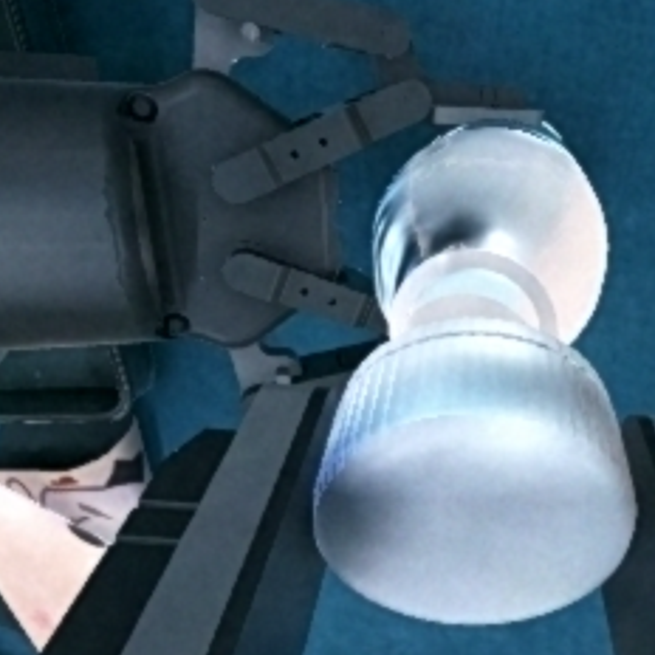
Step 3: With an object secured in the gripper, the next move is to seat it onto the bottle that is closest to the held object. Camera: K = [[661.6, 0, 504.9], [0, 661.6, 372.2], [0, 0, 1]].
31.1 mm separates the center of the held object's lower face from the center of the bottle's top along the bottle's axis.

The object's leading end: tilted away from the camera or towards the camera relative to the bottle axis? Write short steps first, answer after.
Leading end at (477, 426)
10 mm back along its center line: (475, 490)
If it were straight, that would be at (470, 470)
The difference has a component of 20.5 px away from the camera
At about 7.92 px/mm, that's 20.5 / 7.92 = 2.6 mm
Its tail end leans asin(2.6 / 10) = 15° that way, so its leading end points towards the camera
Final answer: towards
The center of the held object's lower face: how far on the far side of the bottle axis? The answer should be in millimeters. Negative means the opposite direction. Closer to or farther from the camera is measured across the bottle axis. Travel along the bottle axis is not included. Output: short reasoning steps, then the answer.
Leading end at (477, 426), bottle at (466, 366)
Gap along the axis ≈ 31.1 mm
Pushed straight on, it lands at (490, 337)
Its miss has a component of 33.1 px towards the camera
Scale that way ≈ 5.62 px/mm
Offset = 33.1 / 5.62 = 5.9 mm
Final answer: -5.9
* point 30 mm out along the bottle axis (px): (445, 459)
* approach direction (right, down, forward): [0.03, -0.40, 0.92]
